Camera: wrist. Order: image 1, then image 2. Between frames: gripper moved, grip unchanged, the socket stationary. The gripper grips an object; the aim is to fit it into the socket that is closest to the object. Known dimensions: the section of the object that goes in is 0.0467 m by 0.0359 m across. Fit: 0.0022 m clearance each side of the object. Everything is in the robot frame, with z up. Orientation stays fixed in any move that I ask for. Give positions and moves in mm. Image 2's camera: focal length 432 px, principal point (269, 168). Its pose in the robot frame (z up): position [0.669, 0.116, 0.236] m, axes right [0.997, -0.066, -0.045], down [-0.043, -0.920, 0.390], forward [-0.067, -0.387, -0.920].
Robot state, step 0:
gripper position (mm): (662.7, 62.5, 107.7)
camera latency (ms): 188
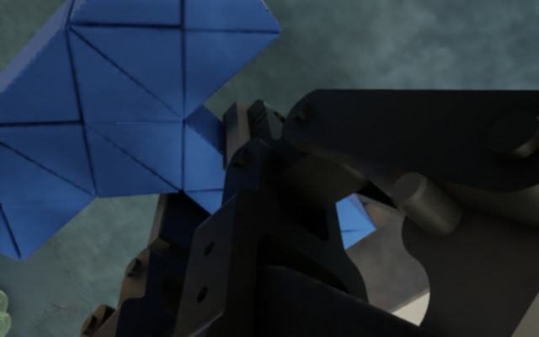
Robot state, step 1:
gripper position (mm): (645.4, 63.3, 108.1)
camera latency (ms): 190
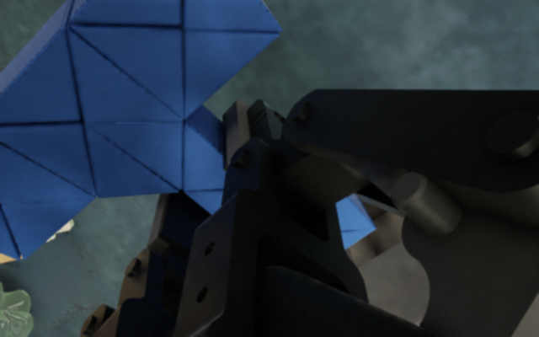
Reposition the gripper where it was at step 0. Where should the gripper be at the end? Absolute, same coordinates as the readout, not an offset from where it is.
(662.7, 62.5, 107.7)
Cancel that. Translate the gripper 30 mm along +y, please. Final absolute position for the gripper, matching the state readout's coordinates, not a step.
(645.4, 93.3, 108.1)
